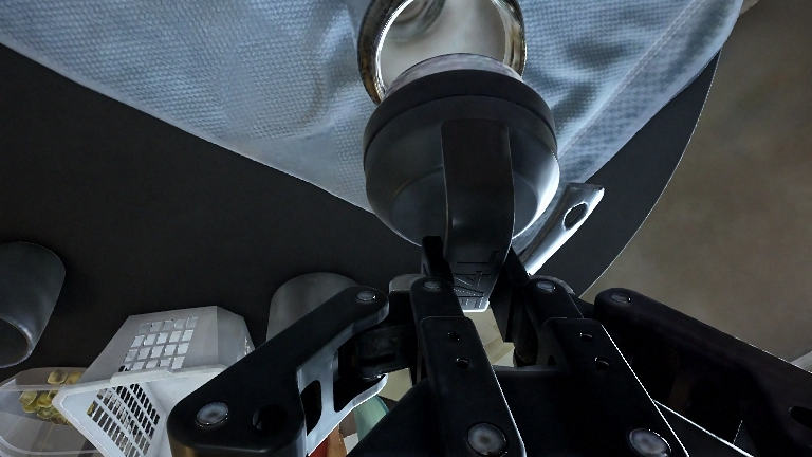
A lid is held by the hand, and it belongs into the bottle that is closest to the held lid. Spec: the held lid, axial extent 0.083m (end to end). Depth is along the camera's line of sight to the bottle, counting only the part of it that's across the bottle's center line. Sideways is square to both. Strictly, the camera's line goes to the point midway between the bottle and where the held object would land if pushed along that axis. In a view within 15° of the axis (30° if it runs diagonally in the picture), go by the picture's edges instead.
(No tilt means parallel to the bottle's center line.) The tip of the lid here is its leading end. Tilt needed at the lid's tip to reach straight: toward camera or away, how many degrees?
Away, 9°
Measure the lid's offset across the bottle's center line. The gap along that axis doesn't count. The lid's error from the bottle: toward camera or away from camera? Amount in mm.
Away from camera, 10.1 mm.
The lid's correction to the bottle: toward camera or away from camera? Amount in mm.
Toward camera, 10.1 mm.
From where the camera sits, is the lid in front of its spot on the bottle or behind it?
behind
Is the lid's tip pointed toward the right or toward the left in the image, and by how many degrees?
Toward the right, 16°
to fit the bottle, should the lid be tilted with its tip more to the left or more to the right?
left
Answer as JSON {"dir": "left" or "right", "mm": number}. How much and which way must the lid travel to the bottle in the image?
{"dir": "right", "mm": 11.0}
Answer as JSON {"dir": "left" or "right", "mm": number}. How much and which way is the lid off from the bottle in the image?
{"dir": "left", "mm": 11.0}
